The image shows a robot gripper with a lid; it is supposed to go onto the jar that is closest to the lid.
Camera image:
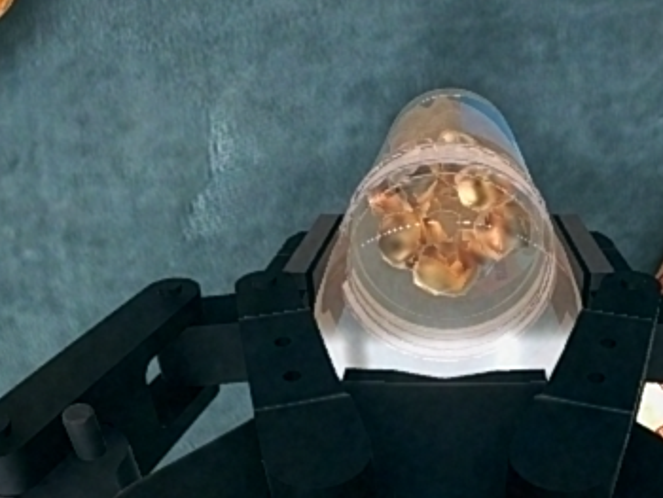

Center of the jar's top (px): (446, 268)
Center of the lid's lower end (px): (448, 295)
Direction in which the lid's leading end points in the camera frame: [0.01, -0.34, 0.94]
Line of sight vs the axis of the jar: 26 deg
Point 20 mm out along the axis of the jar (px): (445, 309)
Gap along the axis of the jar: 13 mm
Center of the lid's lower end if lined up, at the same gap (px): (445, 294)
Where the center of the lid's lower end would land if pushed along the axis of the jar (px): (449, 269)
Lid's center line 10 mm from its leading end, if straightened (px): (447, 318)

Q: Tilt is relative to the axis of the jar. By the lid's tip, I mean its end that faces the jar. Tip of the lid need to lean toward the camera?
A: No

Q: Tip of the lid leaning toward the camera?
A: Yes

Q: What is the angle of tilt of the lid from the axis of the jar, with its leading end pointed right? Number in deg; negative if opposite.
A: -1

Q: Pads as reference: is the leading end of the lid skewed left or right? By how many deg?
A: 1 deg left
